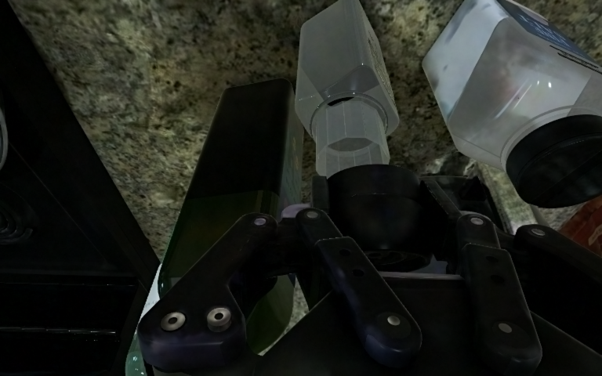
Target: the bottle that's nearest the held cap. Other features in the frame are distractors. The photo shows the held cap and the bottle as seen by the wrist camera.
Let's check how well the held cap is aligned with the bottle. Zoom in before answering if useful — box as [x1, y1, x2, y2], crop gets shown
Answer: [260, 50, 470, 260]
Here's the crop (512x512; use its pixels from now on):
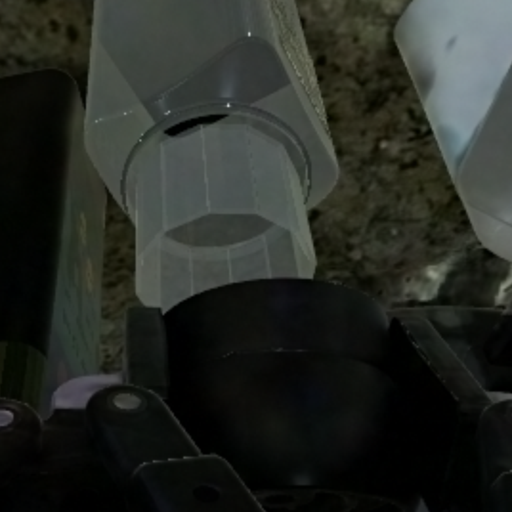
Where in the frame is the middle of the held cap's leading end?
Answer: (267, 333)
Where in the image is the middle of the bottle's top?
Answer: (223, 278)
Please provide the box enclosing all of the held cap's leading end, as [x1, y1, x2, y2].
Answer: [153, 276, 387, 378]
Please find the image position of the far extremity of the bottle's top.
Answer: (232, 338)
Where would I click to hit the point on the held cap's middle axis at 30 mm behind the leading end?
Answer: (277, 475)
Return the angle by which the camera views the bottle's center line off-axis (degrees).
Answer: 44°
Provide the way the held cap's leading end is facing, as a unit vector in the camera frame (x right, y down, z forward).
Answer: [0.02, -0.90, 0.44]
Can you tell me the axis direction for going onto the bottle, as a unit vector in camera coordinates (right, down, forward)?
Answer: [0.03, -0.74, 0.68]
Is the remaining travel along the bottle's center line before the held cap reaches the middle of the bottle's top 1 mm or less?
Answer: no
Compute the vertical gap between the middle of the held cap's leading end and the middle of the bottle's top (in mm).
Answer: 22.2 mm
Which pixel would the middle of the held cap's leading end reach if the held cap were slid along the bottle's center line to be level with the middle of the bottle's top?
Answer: (257, 261)
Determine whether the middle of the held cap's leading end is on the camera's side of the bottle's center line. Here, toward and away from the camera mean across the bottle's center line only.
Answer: yes
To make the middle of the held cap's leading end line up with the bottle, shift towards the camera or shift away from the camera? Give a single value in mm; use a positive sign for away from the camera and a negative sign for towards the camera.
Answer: 3.9
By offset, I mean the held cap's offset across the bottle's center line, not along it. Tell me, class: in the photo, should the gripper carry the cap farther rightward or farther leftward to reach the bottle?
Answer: It should carry it farther leftward.
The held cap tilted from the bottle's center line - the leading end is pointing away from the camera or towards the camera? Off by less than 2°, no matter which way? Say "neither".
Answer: towards
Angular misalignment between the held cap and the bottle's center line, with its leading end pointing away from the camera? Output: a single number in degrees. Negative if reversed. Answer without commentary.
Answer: -17
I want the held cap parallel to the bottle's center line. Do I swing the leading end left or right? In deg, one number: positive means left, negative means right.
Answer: 3
